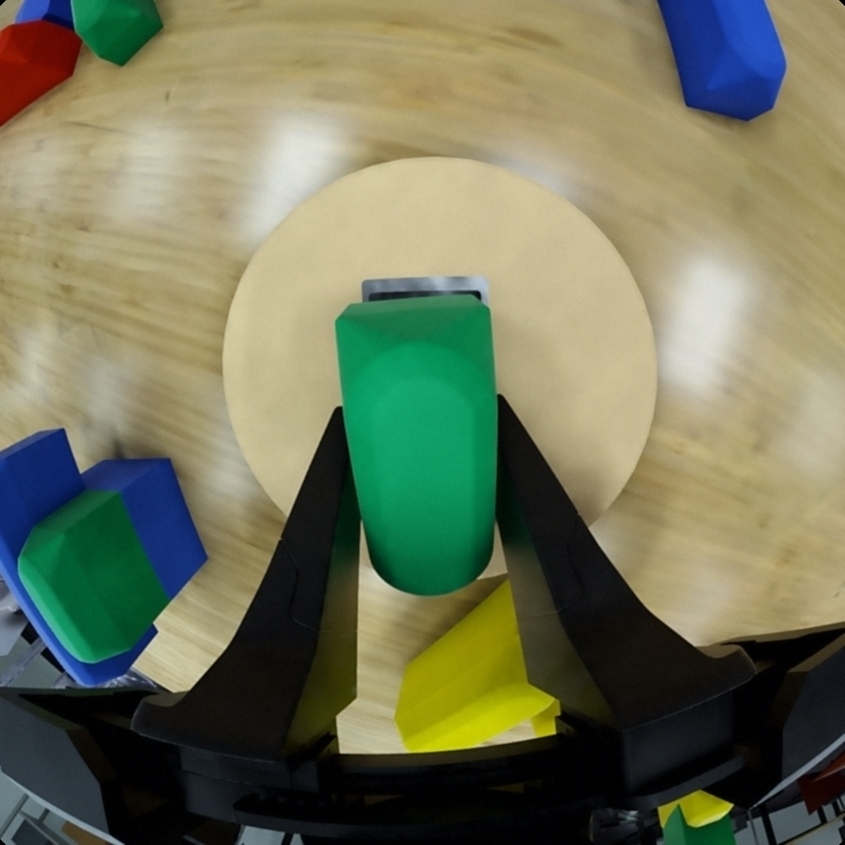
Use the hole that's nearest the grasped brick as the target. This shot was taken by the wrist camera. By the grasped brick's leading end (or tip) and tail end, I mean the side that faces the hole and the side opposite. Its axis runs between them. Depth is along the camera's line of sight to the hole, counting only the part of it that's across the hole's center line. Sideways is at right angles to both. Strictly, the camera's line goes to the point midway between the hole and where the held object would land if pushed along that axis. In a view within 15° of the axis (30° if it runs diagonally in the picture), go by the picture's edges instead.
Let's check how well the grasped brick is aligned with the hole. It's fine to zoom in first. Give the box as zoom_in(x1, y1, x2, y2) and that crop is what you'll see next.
zoom_in(140, 230, 550, 640)
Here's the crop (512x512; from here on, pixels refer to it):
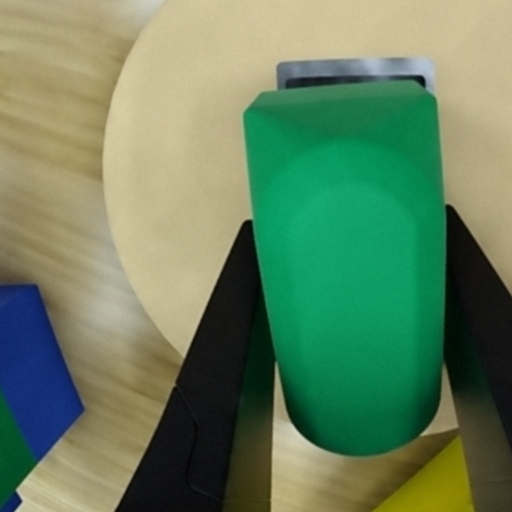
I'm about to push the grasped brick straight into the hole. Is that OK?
Not yet. Tilt the grasped brick's tail end 12° to the left, pivoting on its leading end. Then guide it straight in.
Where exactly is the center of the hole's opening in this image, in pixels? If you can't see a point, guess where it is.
(357, 209)
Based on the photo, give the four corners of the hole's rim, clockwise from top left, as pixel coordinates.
(284, 78), (425, 74), (422, 328), (300, 323)
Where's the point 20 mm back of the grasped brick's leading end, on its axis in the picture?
(353, 279)
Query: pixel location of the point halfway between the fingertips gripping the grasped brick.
(338, 225)
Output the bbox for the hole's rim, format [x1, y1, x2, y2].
[284, 74, 425, 328]
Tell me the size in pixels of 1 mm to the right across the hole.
4.0
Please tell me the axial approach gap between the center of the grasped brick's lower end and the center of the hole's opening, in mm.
17.6
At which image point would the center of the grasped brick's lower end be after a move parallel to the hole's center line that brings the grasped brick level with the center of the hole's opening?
(359, 211)
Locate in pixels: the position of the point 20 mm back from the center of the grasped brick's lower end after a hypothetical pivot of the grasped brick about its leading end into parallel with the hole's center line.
(332, 270)
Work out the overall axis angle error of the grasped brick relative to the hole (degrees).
12
